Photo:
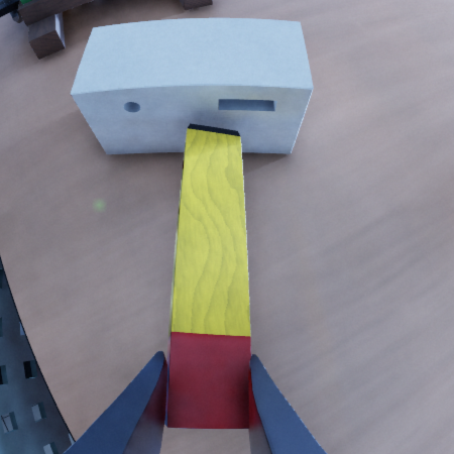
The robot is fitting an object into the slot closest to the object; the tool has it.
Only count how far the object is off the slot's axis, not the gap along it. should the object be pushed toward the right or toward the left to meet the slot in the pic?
toward the right

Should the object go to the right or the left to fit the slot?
It should go to the right.

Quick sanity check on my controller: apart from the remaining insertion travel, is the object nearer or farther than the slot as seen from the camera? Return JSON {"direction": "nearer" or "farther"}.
{"direction": "farther"}

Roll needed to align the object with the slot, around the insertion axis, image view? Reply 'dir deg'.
ccw 12

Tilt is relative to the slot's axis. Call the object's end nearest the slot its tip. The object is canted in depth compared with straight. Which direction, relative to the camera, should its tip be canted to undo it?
Toward the camera

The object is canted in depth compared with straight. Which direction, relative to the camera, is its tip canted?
Away from the camera

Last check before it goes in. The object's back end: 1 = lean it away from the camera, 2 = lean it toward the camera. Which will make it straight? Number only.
1

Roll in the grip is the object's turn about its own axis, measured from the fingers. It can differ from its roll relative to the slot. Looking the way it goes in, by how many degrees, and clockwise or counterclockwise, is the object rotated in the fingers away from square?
It's rotated 13° clockwise away from square.

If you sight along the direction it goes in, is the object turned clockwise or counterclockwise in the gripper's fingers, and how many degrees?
Clockwise, 13 degrees

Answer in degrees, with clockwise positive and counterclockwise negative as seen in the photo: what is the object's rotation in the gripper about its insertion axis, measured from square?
+13°
